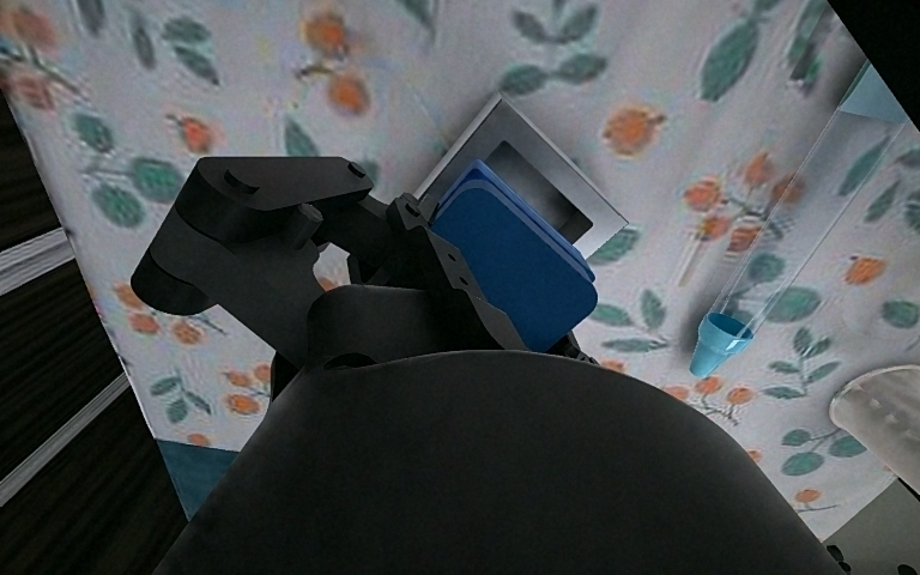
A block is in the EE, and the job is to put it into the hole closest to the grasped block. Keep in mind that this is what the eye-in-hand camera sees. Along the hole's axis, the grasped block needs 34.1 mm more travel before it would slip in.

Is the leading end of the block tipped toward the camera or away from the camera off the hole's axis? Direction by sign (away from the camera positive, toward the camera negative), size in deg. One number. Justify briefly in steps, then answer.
Leading end at [482, 257]
30 mm back along its center line: [482, 283]
If it were straight, that would be at [482, 290]
The difference has a component of 7.3 px toward the camera
At about 2.17 px/mm, that's 7.3 / 2.17 = 3.4 mm
Its back end leans asin(3.4 / 30) = 7° that way, so its leading end points away from the camera
So: 7
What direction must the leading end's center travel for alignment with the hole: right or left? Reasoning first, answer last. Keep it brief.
Leading end at [482, 257], hole at [506, 229]
Gap along the axis ≈ 34.1 mm
Pushed straight in, it lands at [483, 228]
Its miss has a component of 23.3 px left
Scale that way ≈ 1.87 px/mm
Offset = 23.3 / 1.87 = 12.5 mm
So: Right
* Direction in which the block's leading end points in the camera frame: [0.06, -0.41, 0.91]
